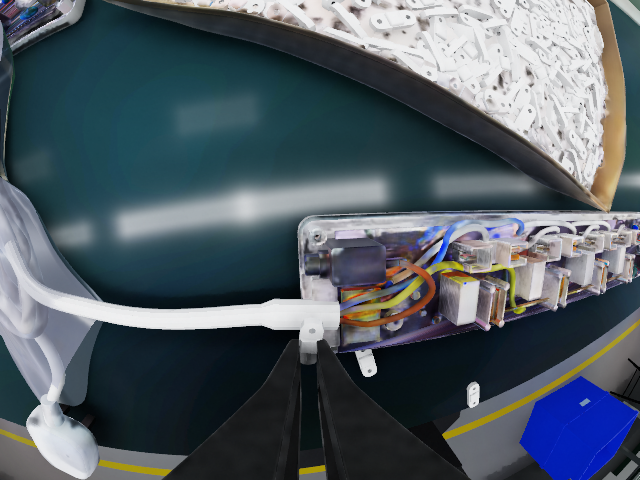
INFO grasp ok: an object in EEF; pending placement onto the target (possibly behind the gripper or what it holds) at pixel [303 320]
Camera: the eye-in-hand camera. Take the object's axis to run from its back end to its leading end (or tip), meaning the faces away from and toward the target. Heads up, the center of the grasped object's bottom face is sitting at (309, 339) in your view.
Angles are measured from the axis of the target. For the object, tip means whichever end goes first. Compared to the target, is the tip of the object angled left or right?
Right.
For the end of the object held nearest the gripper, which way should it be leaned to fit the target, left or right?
right
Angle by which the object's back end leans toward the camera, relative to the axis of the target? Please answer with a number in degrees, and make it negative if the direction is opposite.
-15
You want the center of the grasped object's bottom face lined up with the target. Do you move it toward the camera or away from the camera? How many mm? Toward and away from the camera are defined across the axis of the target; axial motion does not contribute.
6 mm toward
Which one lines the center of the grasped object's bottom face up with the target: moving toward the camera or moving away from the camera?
toward
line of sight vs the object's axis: 44 degrees
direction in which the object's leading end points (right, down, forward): [-0.04, -0.42, 0.91]
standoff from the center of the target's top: 5 mm
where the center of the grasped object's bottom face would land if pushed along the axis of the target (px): (308, 333)
